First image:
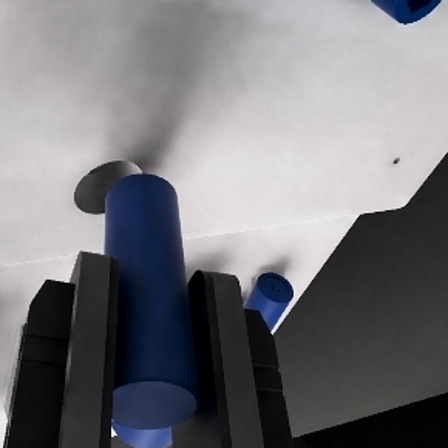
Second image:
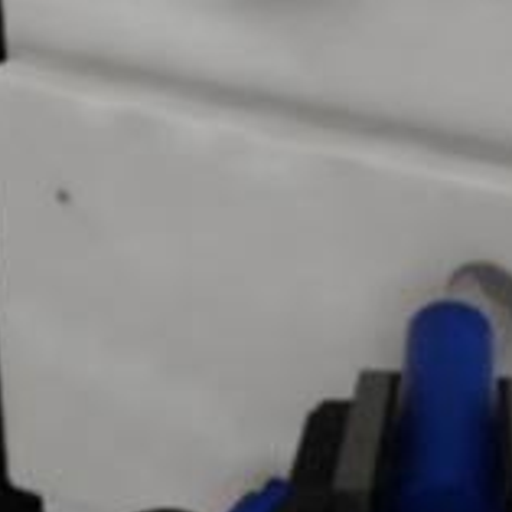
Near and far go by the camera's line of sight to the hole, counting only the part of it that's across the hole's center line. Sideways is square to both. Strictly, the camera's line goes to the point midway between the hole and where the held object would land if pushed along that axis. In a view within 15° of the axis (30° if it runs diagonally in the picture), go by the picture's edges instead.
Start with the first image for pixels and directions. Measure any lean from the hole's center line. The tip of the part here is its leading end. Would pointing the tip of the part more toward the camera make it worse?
No
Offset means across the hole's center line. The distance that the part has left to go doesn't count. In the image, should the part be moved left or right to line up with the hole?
Left
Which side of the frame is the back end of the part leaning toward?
Left
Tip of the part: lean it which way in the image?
Left
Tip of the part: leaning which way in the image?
Right
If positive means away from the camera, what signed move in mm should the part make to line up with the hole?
+1 mm
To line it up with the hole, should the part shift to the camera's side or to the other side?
the other side
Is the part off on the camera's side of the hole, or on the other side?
the camera's side
